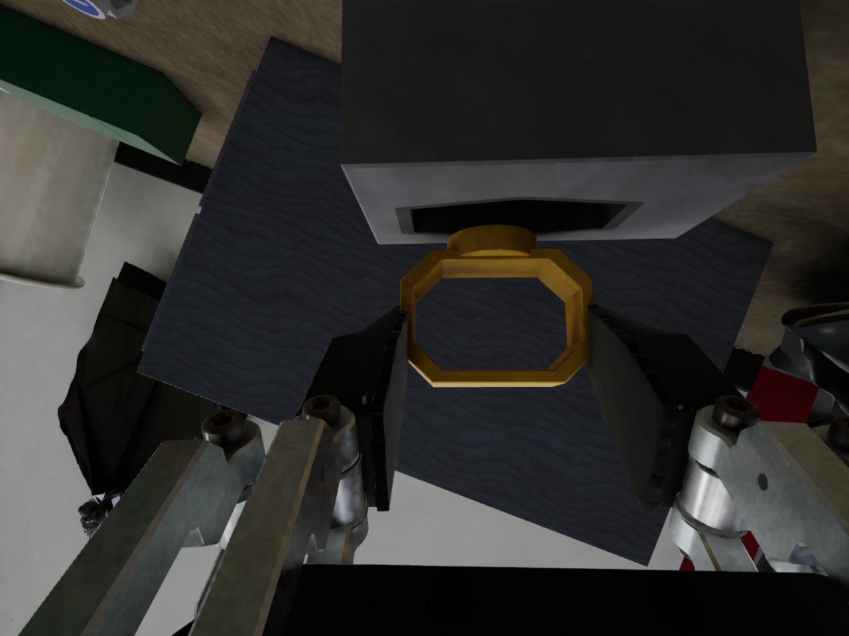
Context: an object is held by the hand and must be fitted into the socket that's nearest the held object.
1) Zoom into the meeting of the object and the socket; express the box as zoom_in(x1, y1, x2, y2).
zoom_in(210, 30, 710, 530)
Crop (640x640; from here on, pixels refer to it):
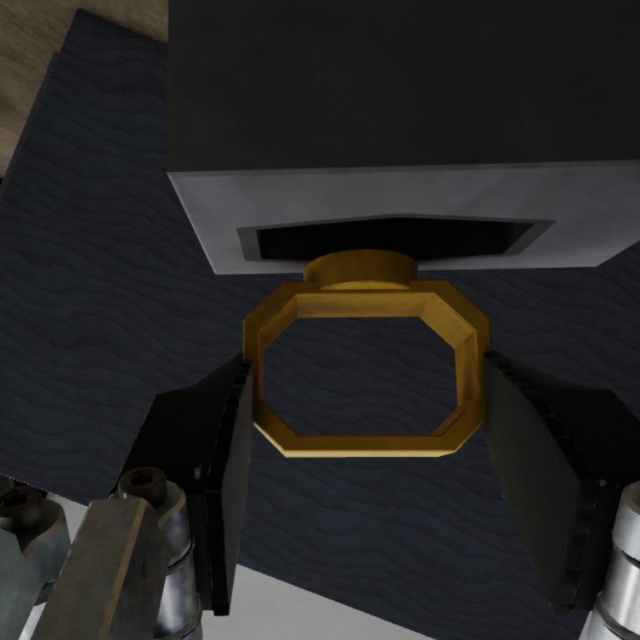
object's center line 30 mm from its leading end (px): (363,410)
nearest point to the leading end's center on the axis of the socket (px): (387,258)
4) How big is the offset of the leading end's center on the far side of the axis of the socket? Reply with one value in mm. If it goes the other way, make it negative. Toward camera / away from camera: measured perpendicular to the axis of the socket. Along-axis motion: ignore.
7.2
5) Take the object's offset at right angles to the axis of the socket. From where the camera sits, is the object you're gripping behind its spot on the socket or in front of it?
Behind
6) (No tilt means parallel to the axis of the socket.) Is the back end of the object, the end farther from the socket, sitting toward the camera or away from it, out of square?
Toward the camera
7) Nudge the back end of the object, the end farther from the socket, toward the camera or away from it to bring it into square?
Away from it
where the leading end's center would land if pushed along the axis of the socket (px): (359,255)
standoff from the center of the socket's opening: 3.2 mm
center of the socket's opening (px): (387,242)
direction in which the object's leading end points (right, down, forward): [0.00, -0.98, 0.20]
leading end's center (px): (360,269)
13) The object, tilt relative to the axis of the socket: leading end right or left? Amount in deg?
0 degrees
